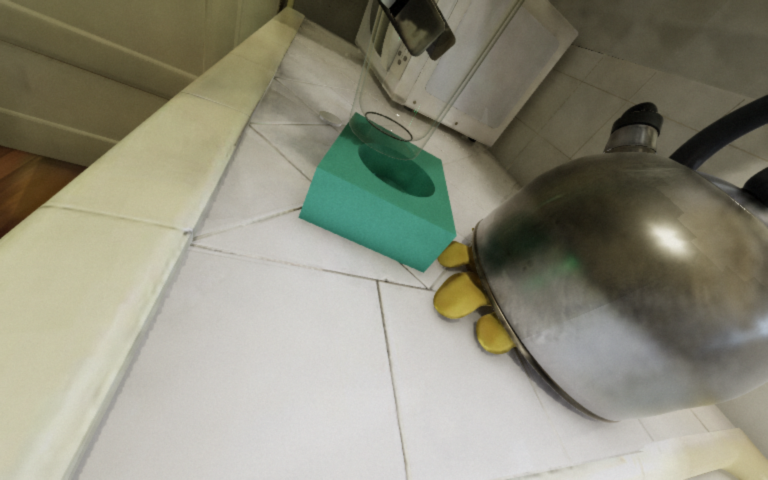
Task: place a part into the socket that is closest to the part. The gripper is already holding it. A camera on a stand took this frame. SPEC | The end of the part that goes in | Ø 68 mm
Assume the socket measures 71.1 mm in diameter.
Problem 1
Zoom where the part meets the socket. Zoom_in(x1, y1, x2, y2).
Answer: zoom_in(290, 0, 580, 290)
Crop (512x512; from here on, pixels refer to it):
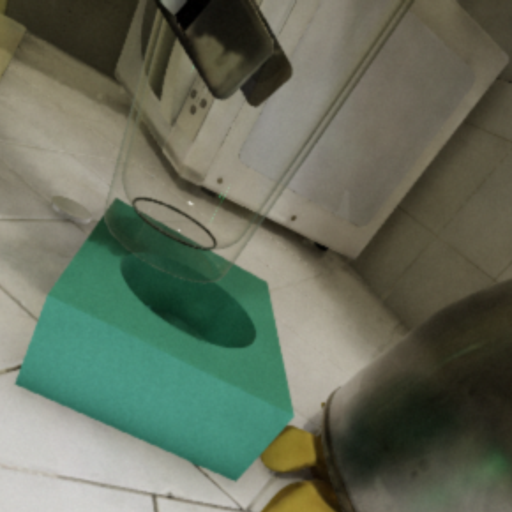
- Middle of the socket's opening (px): [191, 297]
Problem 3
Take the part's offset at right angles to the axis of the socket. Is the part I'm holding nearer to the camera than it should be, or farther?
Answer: It's farther than it should be.
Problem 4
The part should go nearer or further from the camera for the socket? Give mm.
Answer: Nearer, 16.9 mm.
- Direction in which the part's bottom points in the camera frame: [-0.43, 0.69, 0.59]
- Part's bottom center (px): [164, 247]
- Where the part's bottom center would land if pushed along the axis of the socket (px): [156, 262]
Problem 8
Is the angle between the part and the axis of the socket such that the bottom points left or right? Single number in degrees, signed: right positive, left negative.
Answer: +2
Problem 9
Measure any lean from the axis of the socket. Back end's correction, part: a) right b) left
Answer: a
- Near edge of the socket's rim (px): [178, 329]
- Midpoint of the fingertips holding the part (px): [275, 108]
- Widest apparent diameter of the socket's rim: 155 px
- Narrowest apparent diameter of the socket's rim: 59 px
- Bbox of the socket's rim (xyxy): [120, 252, 256, 348]
